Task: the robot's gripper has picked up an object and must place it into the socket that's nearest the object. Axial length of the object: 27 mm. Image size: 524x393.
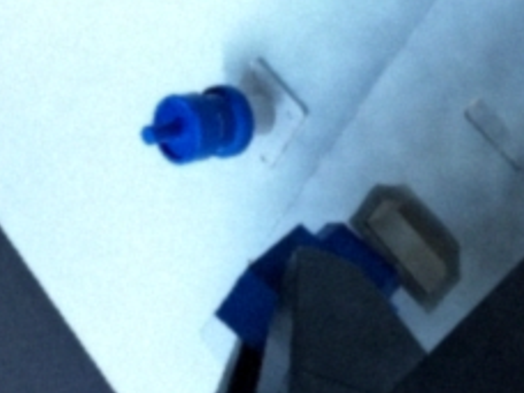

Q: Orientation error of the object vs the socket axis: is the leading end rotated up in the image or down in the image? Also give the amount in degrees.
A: up, 14 degrees
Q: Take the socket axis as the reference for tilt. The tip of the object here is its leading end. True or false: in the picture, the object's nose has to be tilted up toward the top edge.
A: False
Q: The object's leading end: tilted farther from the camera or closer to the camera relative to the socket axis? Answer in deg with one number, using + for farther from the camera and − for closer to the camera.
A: 4
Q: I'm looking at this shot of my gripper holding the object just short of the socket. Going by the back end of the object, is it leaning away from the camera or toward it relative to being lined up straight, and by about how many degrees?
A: Toward the camera, 4°
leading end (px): [358, 260]
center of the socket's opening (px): [408, 241]
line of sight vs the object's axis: 37 degrees
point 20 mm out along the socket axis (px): [343, 268]
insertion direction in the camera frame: [0.66, -0.23, 0.72]
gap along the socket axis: 15 mm
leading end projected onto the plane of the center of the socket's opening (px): [407, 241]
